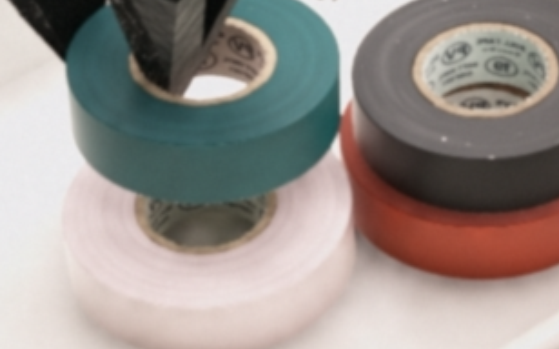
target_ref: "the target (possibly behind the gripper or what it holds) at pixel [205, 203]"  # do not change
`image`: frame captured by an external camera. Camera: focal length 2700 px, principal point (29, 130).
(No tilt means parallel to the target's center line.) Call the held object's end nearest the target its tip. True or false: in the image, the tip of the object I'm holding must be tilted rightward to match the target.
True
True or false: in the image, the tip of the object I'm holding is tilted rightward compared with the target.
False
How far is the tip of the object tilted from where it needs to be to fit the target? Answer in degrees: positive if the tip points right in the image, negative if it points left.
-2.7°
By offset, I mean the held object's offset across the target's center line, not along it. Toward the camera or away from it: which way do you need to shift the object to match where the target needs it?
Toward
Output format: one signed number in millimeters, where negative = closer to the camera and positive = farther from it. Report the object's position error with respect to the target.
10.7
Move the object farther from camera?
No
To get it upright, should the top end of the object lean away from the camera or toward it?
toward
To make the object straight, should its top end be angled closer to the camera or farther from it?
It should be angled closer to the camera.
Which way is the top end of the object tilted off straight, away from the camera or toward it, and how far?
Away from the camera, 2.6 degrees
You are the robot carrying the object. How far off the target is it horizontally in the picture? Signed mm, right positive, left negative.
+2.5 mm
